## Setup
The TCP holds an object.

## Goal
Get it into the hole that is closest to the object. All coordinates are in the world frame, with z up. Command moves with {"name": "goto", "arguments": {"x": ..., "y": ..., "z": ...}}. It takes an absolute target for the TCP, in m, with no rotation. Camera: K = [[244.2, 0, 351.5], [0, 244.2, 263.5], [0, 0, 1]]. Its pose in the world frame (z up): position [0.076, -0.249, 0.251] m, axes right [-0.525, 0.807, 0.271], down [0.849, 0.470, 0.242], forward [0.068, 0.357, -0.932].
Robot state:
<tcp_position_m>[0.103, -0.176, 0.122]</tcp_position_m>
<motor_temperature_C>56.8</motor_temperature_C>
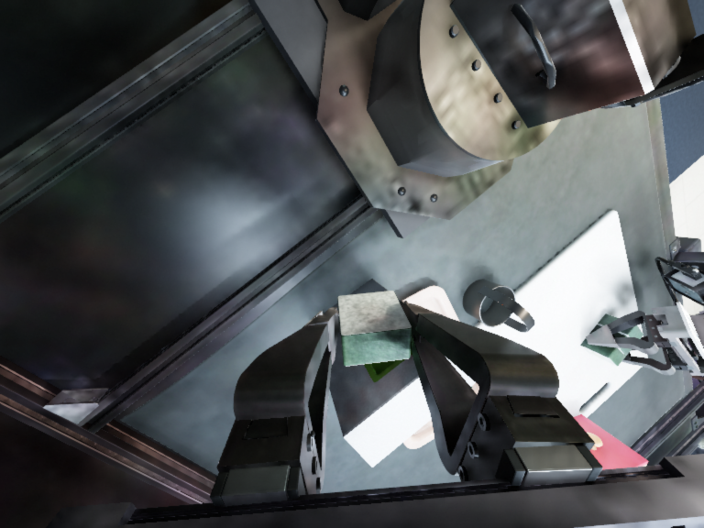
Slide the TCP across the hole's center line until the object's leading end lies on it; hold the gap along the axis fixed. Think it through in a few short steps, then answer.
Now at [0.103, -0.176, 0.122]
Move by [-0.007, 0.003, -0.024]
x: 0.103 - 0.007 = 0.096
y: -0.176 + 0.003 = -0.173
z: 0.122 - 0.024 = 0.098
Answer: {"name": "goto", "arguments": {"x": 0.096, "y": -0.173, "z": 0.098}}
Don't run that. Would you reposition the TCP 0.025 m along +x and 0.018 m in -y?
{"name": "goto", "arguments": {"x": 0.128, "y": -0.194, "z": 0.122}}
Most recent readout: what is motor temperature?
56.8 C
